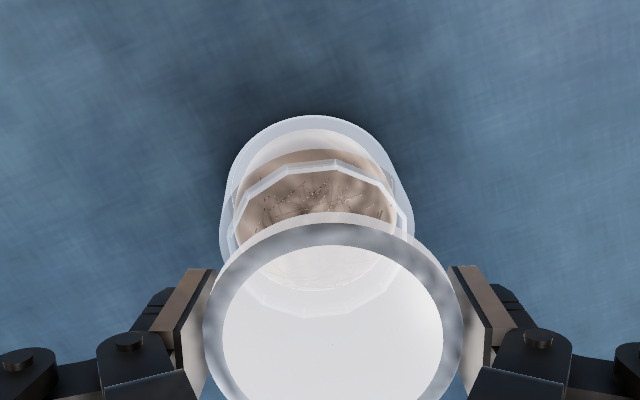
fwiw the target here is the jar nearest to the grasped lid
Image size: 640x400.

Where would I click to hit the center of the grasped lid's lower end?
(332, 327)
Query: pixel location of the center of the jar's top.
(319, 247)
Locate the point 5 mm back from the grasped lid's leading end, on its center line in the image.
(332, 339)
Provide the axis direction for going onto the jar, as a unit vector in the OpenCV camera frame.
[-0.07, -0.48, 0.87]
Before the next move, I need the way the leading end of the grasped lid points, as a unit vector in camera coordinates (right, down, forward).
[0.02, -0.36, 0.93]
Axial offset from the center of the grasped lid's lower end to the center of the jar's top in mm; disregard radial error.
37.0 mm
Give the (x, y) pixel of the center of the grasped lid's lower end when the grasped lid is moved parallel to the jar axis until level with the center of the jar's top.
(320, 245)
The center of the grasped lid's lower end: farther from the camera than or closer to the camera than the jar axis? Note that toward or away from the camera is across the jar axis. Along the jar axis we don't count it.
closer
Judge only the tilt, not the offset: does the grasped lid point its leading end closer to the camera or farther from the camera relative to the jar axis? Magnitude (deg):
8° farther
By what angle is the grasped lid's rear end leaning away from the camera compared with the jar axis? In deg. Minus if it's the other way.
-8
